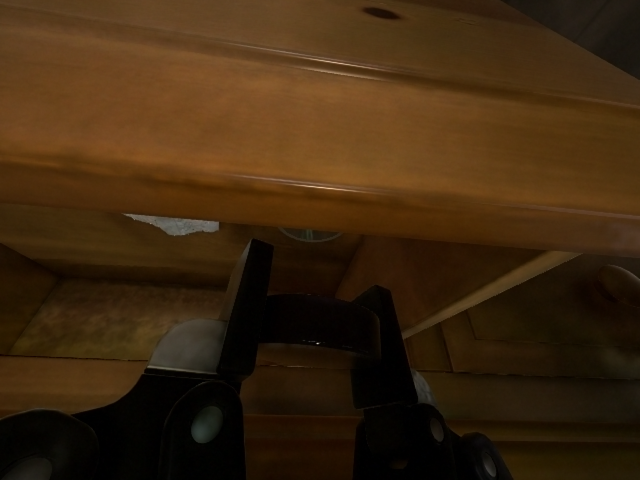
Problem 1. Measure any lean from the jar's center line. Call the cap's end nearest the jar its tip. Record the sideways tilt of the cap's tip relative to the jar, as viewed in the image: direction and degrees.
Right, 3.5°
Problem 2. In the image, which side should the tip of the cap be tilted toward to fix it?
Left
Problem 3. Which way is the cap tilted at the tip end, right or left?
Right
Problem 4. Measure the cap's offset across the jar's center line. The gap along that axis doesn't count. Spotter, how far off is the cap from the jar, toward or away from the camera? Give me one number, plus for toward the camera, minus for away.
+10.8 mm
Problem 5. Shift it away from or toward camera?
Away
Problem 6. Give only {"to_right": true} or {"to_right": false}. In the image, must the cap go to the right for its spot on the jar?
{"to_right": false}
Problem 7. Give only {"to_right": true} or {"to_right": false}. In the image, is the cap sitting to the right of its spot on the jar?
{"to_right": true}
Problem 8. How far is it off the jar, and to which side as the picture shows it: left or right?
1.7 mm to the right
